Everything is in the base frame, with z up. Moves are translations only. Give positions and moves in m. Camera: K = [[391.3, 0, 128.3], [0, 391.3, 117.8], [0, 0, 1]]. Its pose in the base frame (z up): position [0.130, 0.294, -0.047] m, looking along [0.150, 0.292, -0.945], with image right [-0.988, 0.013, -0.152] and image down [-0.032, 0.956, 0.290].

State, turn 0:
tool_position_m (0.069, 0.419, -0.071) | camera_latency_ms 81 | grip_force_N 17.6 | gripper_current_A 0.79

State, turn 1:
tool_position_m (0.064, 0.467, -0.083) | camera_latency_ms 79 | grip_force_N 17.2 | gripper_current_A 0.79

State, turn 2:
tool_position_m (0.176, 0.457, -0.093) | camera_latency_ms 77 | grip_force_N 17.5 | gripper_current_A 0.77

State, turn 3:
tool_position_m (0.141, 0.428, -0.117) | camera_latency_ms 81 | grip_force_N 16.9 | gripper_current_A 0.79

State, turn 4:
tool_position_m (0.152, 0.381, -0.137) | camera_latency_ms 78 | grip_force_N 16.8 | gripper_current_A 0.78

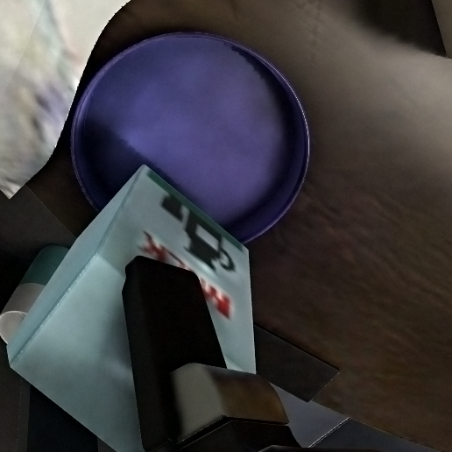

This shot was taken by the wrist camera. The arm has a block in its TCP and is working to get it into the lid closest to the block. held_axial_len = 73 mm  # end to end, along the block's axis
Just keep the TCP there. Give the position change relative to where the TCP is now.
(0.000, 0.000, 0.000)
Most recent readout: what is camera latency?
78 ms
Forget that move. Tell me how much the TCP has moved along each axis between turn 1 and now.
(0.088, -0.086, -0.054)
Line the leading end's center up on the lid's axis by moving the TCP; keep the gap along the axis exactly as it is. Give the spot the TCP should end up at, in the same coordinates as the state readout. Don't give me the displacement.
(0.143, 0.348, -0.137)
